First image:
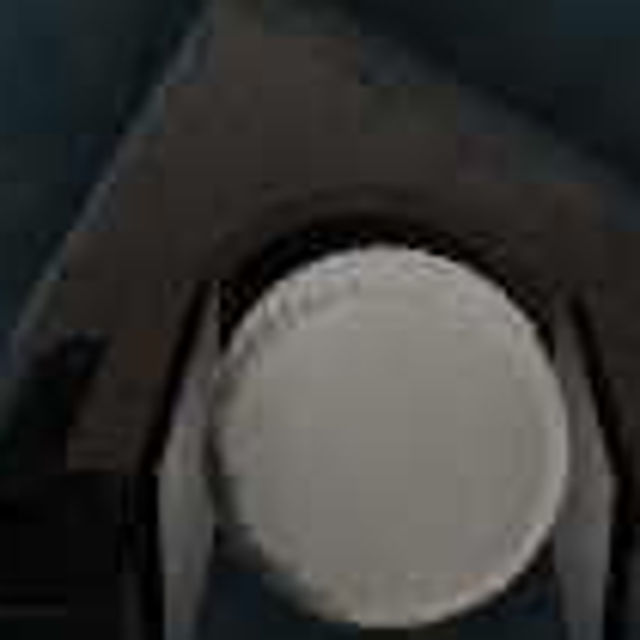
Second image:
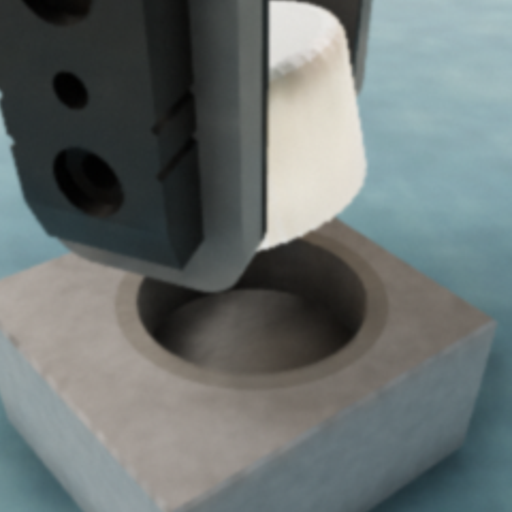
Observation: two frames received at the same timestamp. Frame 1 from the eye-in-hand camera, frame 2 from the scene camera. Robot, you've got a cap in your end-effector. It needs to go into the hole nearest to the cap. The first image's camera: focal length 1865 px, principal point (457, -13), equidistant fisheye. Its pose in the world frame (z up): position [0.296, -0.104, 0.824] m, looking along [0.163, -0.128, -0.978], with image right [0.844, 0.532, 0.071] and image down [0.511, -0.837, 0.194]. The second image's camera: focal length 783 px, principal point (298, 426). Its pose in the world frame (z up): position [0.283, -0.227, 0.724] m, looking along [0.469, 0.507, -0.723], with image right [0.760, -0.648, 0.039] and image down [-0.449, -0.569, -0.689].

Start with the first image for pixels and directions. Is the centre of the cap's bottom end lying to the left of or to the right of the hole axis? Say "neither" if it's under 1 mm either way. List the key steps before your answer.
Leading end at (385, 415), hole at (365, 367)
Gap along the axis ≈ 14.5 mm
Pushed straight in, it lands at (380, 352)
Its miss has a component of 15.5 px to the right
Scale that way ≈ 10.63 px/mm
Offset = 15.5 / 10.63 = 1.5 mm
So: right
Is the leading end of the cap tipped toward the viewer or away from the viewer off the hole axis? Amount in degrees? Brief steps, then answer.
If it were straight, the cap would be seen about 24° from end-on
It's seen about 11° from end-on
Its rear end leans 24 - 11 = 13° toward the viewer, so its leading end points away from the viewer
So: away, 13°
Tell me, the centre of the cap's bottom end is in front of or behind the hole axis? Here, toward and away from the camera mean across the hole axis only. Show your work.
The first image: leading end at (385, 415), hole at (365, 367)
The second image: leading end at (245, 190), hole at (253, 296)
Let g be the gap along the axis, d the offset away from the first image's camera, and s the offset to the right in the first image
s ≈ 1.5 mm
In the first image it looks 4.3 mm out along the axis: 0.39 g + 0.92 d - 0.01 s = 4.3
In the second image it looks 12.7 mm out along the axis: 0.8 g - 0.17 d + 0.58 s = 12.7
Solving: g = 14.5 mm, d = -1.4 mm
So: in front
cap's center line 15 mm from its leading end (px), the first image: (385, 451)
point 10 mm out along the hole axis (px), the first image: (368, 410)
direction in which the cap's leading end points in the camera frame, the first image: [-0.04, 0.03, 1.00]
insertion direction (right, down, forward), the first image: [-0.07, -0.19, 0.98]
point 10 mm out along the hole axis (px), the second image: (252, 231)
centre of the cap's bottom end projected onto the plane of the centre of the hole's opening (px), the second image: (246, 288)
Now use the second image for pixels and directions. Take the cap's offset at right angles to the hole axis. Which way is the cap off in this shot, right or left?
It's off to the left.
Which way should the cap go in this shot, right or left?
It should go right.
